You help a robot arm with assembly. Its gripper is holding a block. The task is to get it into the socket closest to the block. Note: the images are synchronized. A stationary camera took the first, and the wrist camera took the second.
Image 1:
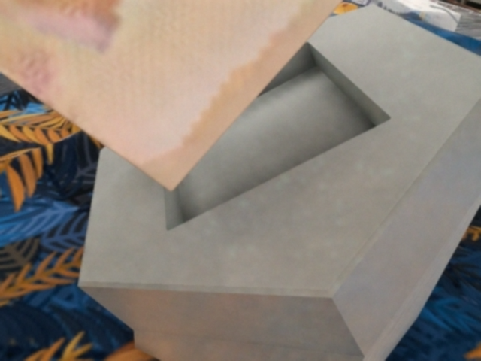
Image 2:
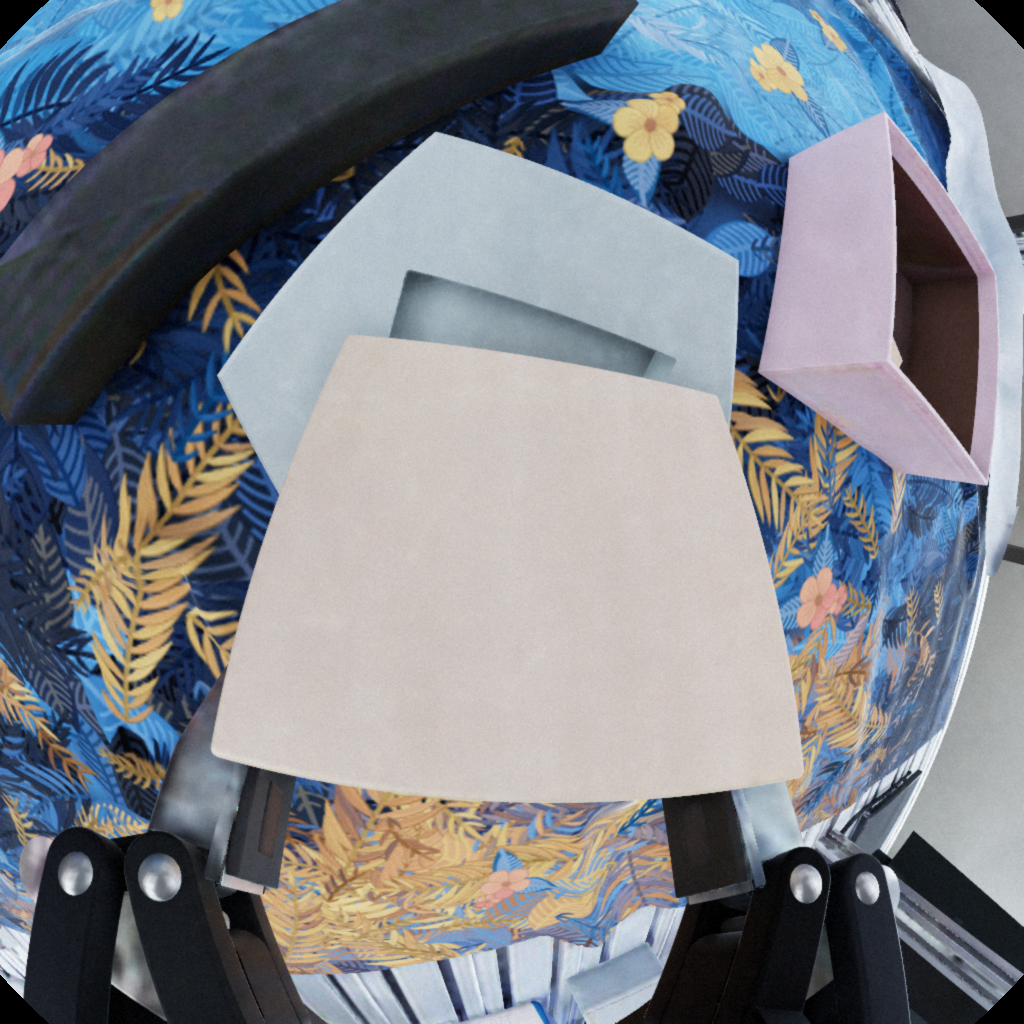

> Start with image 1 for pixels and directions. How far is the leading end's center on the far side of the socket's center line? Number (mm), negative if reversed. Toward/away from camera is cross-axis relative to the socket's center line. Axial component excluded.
1
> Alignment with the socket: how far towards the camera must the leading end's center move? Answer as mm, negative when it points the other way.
1
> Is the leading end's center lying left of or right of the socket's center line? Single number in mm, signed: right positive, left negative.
1
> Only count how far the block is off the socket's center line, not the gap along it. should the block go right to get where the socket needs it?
no
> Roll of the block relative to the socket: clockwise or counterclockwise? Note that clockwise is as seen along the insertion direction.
Counterclockwise
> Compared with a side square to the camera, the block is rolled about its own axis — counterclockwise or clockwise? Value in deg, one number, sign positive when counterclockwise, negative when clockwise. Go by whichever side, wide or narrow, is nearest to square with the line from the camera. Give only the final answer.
4
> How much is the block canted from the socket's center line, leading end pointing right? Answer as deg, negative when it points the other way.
18
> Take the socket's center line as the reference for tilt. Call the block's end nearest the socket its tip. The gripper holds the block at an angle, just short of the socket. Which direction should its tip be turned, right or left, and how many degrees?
Left, 18 degrees
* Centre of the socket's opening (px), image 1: [249, 120]
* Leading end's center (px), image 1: [225, 69]
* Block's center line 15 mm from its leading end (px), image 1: [186, 30]
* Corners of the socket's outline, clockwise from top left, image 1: [158, 121], [307, 41], [392, 118], [166, 231]
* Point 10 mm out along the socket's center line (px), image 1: [235, 93]
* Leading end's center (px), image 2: [510, 478]
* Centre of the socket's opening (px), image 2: [504, 437]
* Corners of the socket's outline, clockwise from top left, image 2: [406, 268], [677, 359], [569, 553], [350, 513]
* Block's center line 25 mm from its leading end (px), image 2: [504, 596]
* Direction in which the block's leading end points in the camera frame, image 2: [0.04, -0.82, 0.56]
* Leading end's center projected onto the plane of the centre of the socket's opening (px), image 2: [500, 433]
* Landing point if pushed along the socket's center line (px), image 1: [250, 117]
